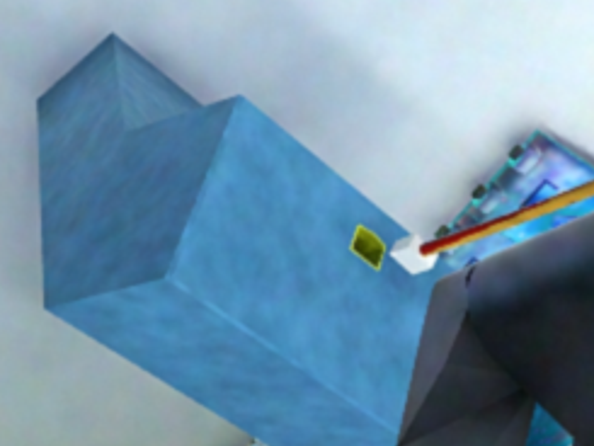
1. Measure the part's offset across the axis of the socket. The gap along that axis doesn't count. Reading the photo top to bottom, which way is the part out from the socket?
Toward the bottom
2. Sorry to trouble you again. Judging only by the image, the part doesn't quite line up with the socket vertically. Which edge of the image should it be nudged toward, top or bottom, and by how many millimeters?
Top, 3.1 mm
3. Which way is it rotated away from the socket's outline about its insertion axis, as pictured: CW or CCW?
CW
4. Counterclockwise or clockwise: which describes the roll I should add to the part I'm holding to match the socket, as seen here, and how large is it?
Counterclockwise, 10°.
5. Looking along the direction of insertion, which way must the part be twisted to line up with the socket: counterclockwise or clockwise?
counterclockwise
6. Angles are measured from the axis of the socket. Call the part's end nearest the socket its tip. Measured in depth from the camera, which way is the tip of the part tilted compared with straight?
Away from the camera
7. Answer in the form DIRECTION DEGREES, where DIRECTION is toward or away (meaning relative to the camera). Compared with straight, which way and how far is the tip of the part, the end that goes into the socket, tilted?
away 12
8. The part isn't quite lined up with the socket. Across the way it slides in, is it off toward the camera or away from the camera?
away
